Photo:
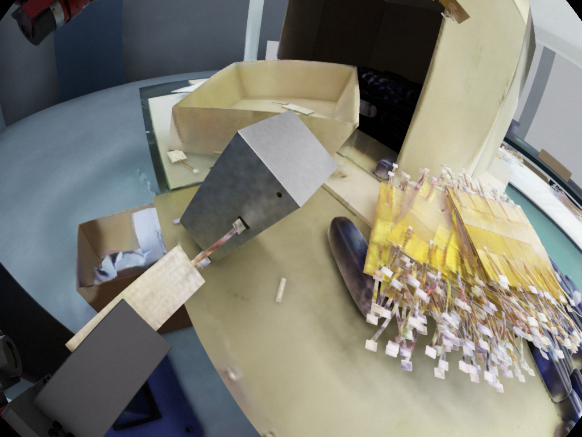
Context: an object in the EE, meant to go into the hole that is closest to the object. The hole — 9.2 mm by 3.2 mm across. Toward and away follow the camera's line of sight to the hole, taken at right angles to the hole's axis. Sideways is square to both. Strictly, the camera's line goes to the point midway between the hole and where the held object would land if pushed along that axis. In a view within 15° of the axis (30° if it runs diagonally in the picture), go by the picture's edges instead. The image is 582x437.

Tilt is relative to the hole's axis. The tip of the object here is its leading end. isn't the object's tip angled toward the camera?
no
